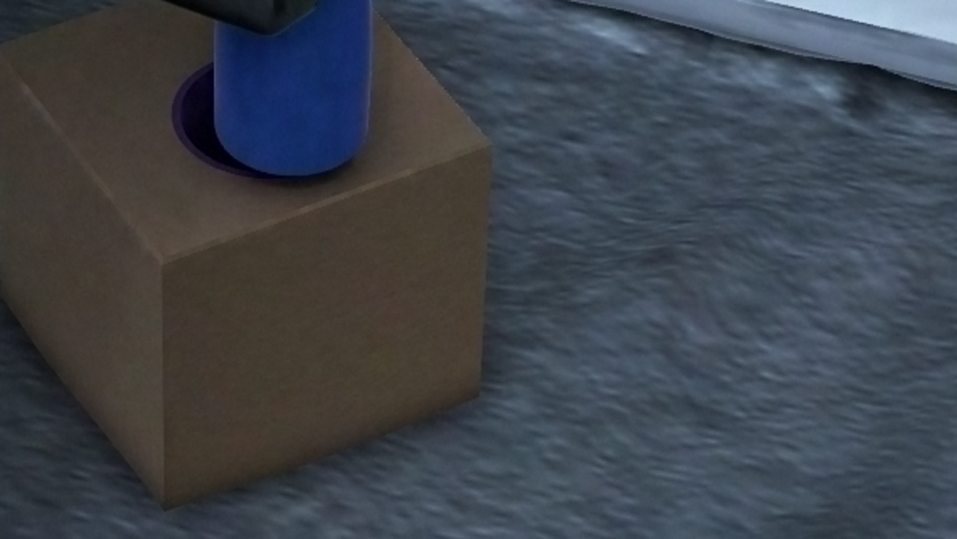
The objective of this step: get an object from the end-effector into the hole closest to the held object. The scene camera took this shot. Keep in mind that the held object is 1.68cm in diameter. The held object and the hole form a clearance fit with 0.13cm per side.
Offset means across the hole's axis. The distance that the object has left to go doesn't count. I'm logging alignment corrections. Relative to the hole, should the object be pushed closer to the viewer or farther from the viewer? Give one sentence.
It should be pushed farther from the viewer.

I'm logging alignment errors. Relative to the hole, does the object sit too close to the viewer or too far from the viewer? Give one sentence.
It sits too close to the viewer.

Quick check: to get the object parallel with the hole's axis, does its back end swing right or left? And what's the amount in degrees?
0.4 degrees left

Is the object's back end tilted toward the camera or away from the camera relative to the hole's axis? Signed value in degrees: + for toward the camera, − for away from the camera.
+0.7

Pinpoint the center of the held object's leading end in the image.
(291, 124)

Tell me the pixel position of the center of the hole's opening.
(268, 113)

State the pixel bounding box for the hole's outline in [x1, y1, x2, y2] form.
[180, 56, 357, 172]

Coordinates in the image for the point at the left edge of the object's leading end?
(214, 123)

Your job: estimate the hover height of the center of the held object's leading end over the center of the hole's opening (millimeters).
2.5

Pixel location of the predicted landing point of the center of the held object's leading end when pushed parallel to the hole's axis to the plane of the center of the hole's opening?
(291, 142)

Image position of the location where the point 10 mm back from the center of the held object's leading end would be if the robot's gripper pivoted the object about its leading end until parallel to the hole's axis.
(292, 54)

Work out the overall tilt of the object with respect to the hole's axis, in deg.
0.8
